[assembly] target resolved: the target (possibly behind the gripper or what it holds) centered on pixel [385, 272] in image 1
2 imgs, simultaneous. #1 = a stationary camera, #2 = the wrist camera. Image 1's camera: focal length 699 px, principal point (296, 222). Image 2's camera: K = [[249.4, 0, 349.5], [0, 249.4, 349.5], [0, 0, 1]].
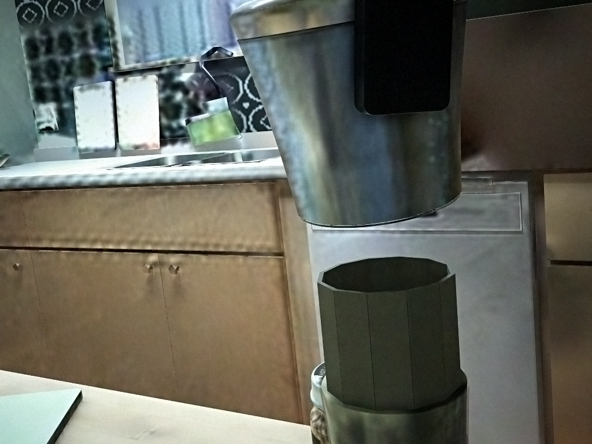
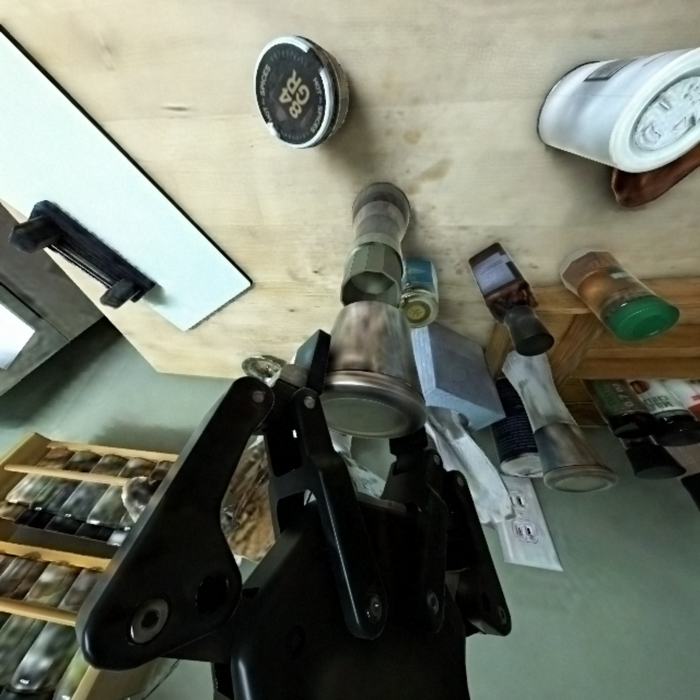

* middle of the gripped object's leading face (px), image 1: (378, 200)
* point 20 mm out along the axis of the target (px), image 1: (380, 209)
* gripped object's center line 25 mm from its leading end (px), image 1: (365, 116)
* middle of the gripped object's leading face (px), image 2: (371, 328)
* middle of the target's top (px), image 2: (370, 297)
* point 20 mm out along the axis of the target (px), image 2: (368, 315)
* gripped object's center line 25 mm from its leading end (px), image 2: (368, 360)
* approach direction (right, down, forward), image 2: [0.12, -0.71, 0.69]
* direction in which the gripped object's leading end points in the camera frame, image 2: [0.14, -0.79, 0.59]
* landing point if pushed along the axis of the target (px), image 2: (373, 306)
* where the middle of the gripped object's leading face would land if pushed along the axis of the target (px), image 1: (384, 279)
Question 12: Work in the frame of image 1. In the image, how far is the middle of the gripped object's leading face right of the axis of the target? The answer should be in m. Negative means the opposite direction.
-0.0005
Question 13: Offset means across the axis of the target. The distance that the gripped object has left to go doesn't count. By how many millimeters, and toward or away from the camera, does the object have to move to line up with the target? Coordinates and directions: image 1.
7.6 mm away from the camera.
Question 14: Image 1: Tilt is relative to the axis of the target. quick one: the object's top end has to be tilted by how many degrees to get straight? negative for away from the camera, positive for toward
-6°
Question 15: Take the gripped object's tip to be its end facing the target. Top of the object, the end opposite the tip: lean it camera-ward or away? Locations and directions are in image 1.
Away
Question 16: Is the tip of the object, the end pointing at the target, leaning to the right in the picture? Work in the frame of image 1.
Yes
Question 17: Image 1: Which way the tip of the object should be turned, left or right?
It should be turned to the left.
